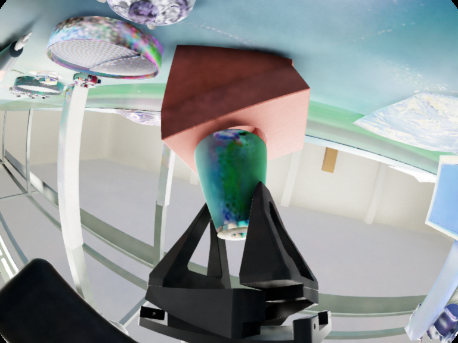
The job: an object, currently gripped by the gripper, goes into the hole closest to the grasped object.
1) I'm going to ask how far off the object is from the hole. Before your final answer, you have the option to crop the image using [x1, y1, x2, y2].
[90, 50, 300, 260]
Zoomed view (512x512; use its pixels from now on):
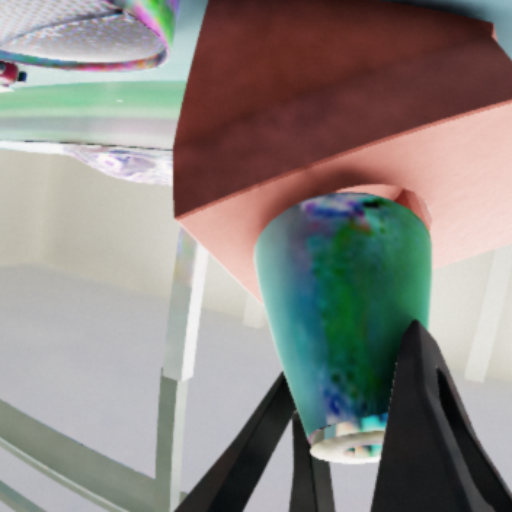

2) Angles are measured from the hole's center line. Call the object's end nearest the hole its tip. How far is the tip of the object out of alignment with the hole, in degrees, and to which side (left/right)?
8 degrees, right

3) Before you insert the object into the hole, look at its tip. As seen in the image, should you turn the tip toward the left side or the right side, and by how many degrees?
The left side, 8 degrees

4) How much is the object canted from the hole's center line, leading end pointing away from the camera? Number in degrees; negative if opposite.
9

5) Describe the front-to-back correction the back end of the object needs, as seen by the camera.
Leaning away from the camera

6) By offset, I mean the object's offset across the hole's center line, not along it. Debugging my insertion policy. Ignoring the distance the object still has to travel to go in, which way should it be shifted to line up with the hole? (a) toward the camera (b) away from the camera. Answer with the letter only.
b
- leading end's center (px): [342, 250]
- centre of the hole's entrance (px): [351, 241]
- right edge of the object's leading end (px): [424, 235]
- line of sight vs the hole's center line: 57 deg
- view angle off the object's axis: 50 deg
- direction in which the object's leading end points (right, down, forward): [-0.07, -0.82, 0.57]
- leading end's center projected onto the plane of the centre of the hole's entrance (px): [337, 231]
